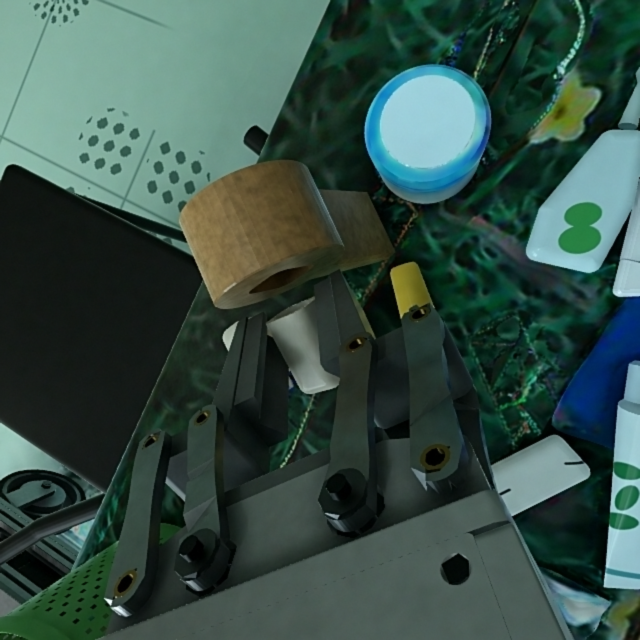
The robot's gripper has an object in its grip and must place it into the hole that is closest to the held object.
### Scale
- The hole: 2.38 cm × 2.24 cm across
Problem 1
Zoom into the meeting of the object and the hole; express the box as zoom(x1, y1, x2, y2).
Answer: zoom(210, 250, 390, 430)
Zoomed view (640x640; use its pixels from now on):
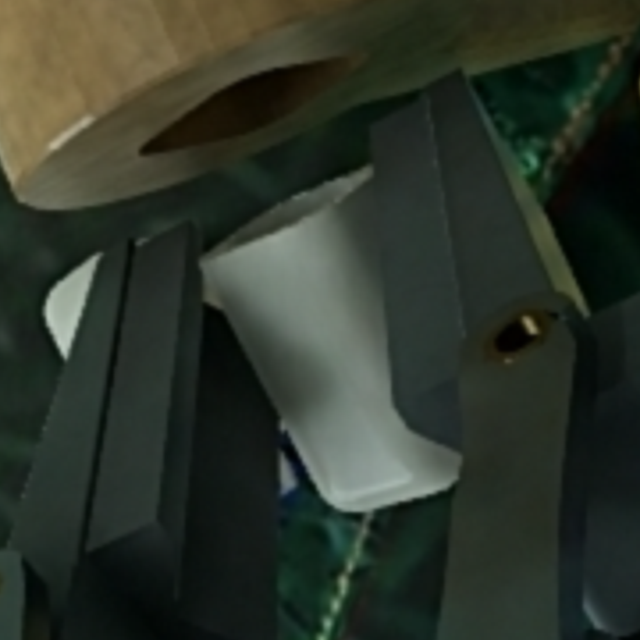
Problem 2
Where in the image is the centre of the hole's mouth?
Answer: (253, 104)
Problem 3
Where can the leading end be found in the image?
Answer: (294, 208)
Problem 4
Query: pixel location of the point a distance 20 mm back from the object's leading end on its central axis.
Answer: (374, 360)
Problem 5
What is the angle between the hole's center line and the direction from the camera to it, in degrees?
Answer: 78 degrees
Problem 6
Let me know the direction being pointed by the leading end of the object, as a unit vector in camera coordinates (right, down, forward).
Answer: [-0.46, -0.88, -0.15]
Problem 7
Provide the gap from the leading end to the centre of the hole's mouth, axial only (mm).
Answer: 11.9 mm
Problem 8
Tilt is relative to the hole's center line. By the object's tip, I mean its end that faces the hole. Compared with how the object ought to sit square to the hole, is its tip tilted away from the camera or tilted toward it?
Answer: Toward it
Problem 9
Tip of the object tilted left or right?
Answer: Left
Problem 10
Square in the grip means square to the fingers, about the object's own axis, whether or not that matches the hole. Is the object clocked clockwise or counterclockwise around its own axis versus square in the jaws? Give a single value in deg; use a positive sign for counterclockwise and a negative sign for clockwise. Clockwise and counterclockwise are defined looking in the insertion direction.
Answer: 22
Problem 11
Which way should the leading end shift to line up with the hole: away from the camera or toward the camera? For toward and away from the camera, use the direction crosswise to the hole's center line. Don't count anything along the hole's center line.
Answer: toward
